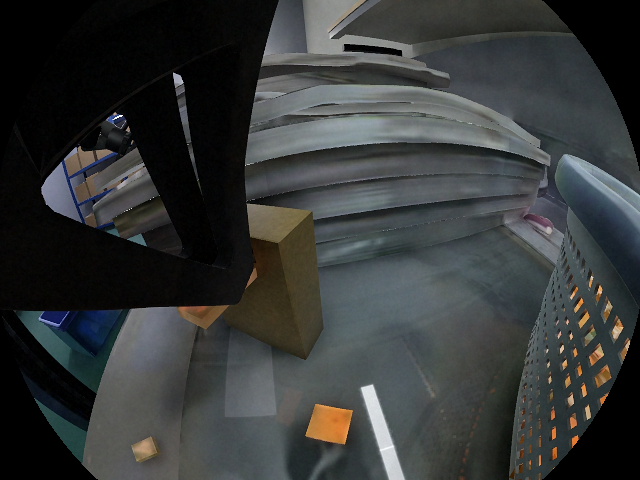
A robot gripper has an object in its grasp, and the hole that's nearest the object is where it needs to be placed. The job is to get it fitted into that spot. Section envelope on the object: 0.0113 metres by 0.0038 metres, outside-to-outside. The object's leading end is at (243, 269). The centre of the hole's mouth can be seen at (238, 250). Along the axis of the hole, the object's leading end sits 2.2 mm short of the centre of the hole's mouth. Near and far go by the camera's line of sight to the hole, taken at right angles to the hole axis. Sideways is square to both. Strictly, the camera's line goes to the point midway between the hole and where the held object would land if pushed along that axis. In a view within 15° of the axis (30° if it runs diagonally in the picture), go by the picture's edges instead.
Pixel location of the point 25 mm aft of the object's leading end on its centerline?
(197, 311)

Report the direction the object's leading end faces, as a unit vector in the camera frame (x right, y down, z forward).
[0.31, -0.39, 0.87]

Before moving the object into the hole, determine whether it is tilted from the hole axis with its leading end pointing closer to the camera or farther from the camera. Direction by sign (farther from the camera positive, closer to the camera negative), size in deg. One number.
11

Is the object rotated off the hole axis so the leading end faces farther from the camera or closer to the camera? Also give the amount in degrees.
farther, 11°

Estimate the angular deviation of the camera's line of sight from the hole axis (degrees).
57°

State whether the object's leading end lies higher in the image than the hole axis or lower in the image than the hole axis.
lower

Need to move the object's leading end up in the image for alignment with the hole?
yes

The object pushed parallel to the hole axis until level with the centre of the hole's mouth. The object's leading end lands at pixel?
(247, 266)

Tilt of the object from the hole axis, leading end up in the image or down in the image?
down

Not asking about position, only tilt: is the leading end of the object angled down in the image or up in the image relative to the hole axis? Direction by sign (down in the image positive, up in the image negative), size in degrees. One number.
2
